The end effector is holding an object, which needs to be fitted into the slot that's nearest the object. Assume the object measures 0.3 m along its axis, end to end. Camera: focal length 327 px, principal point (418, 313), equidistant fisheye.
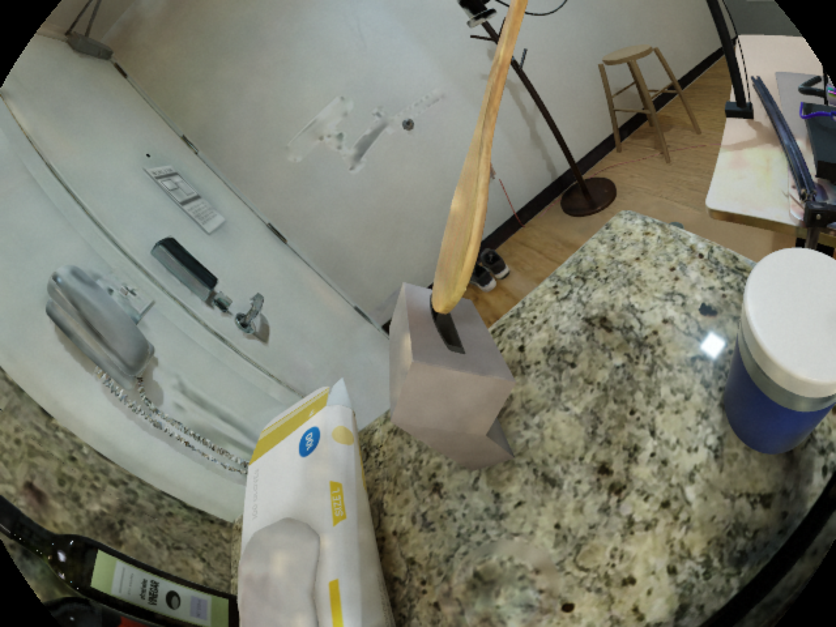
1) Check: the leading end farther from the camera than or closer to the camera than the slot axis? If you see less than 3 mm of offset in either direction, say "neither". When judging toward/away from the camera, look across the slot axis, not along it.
Closer
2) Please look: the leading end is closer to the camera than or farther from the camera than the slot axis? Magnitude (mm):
Closer, 11.9 mm
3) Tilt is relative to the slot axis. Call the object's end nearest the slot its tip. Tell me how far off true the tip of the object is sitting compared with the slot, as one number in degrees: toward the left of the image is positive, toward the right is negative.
-3.6°
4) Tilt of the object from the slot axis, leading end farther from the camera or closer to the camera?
Closer
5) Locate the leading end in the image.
(437, 310)
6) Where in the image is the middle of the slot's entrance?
(442, 317)
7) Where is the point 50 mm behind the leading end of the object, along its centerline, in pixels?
(461, 224)
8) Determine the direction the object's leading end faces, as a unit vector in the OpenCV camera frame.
[-0.26, 0.93, 0.25]
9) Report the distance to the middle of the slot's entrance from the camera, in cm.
19.9 cm
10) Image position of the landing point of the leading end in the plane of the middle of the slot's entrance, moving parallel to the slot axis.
(432, 322)
